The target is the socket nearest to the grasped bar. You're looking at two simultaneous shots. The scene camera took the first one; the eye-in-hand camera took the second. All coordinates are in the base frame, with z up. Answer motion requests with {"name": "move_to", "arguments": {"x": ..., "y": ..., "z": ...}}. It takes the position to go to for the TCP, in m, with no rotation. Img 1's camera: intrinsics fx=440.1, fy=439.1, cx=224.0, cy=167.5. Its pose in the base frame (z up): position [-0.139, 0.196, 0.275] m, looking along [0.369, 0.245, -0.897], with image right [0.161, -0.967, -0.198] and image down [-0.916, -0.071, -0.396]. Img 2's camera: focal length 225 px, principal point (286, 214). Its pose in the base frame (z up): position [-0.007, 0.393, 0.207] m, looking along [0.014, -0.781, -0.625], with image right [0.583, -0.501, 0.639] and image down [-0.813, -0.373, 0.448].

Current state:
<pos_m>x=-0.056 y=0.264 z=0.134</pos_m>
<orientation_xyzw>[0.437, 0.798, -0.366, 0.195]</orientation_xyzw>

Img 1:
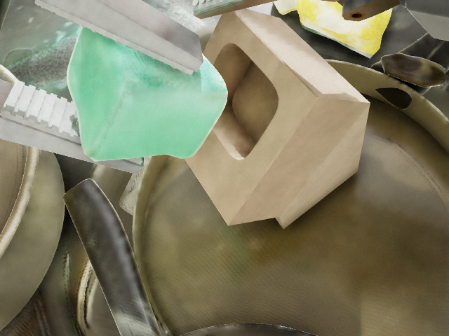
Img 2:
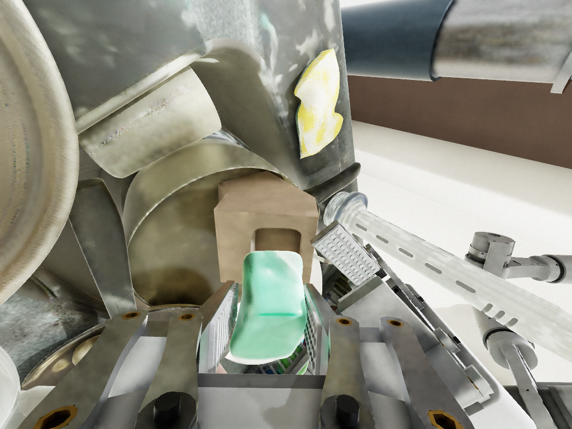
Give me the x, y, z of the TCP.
x=-0.056 y=0.264 z=0.134
